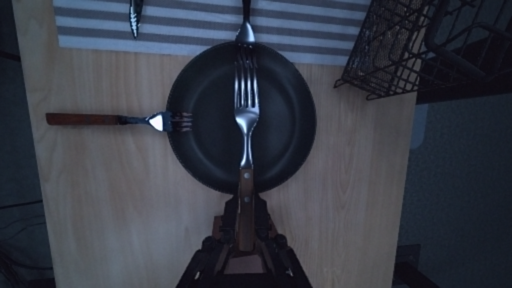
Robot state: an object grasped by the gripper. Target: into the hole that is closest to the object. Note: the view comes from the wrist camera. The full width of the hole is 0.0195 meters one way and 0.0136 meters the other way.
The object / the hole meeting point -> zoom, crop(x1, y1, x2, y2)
crop(190, 180, 290, 280)
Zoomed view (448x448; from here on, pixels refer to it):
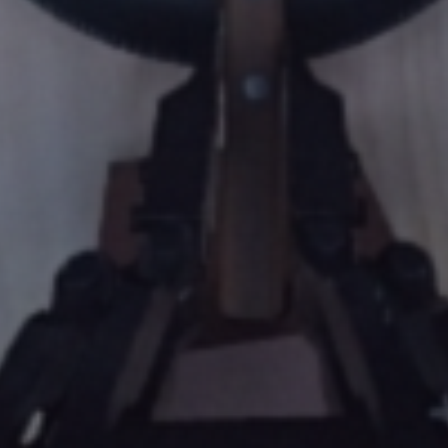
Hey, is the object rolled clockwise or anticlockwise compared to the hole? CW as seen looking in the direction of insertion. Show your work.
Across its leading end, its midline runs from (221, 303) to (282, 306)
Matched to the hole, that would run from (221, 309) to (282, 300)
So it's rolled about 13° clockwise
So: clockwise
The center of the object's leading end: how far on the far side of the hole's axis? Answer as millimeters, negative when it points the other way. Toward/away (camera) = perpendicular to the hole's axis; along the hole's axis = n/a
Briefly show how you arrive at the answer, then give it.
Leading end at (252, 305), hole at (258, 300)
Gap along the axis ≈ 1.2 mm
Pushed straight in, it lands at (252, 309)
Its miss has a component of 8.8 px nearer to the camera
Scale that way ≈ 3.03 px/mm
Offset = 8.8 / 3.03 = 2.9 mm
So: -2.9
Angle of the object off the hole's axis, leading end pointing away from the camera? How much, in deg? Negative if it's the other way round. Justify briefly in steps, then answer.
If it were straight, the object would be seen about 48° from end-on
It's seen about 48° from end-on
Its back end leans 48 - 48 = 0°
So: 0
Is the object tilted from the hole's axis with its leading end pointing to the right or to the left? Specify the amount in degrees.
0°
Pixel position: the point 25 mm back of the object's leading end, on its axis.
(252, 217)
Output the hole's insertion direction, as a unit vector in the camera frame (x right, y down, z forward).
[-0.01, 0.99, 0.11]
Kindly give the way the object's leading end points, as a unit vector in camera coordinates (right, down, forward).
[-0.01, 0.99, 0.12]
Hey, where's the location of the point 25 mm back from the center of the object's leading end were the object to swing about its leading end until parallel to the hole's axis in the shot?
(252, 217)
